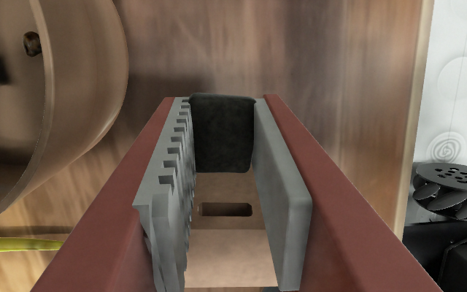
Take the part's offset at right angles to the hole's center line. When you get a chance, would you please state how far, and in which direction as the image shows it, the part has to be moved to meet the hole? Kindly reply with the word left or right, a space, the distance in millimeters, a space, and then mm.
right 2 mm

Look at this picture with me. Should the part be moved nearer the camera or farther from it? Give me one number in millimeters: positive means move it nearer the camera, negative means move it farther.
-4 mm
